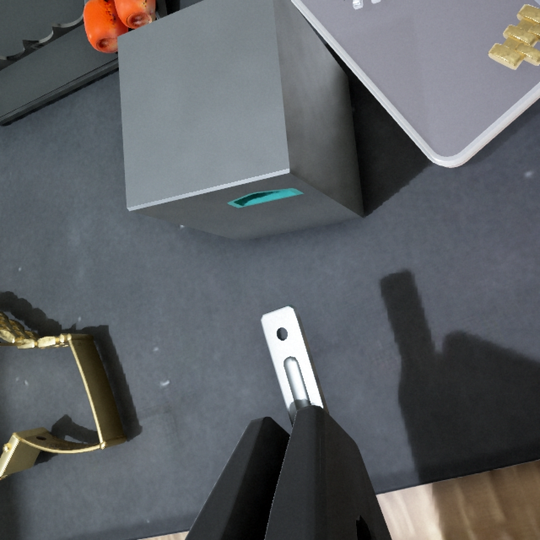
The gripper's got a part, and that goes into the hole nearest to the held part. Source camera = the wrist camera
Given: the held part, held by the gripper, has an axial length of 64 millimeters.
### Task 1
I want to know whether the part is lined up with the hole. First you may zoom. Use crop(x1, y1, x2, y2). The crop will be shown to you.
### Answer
crop(60, 70, 390, 400)
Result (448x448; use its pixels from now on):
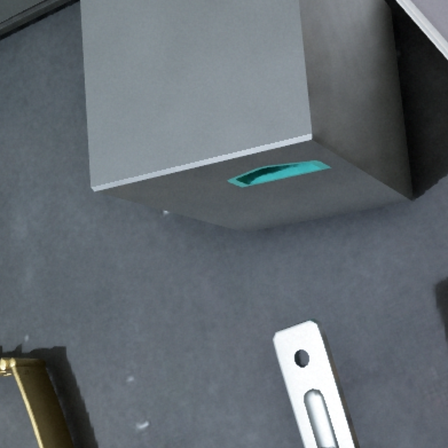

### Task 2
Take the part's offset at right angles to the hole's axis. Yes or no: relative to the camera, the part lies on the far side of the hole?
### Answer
No

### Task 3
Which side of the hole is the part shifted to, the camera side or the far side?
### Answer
The camera side, 2 mm.

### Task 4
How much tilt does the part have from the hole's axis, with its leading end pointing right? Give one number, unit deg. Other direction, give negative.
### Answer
-11

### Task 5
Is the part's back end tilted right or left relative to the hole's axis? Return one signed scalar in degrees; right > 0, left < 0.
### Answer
11

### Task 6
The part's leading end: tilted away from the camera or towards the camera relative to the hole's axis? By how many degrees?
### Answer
Away, 1°

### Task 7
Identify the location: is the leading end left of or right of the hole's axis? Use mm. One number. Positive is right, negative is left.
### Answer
1

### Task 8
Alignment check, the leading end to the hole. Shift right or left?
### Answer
Left

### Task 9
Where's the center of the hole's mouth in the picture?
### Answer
(274, 172)

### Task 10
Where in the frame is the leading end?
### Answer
(294, 324)

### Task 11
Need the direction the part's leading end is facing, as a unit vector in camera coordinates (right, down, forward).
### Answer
[-0.29, -0.95, 0.16]

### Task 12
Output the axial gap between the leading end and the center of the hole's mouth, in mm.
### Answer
20 mm

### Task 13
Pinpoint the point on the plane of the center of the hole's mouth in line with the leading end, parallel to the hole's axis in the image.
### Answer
(279, 168)

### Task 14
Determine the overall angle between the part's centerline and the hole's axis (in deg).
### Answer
11°
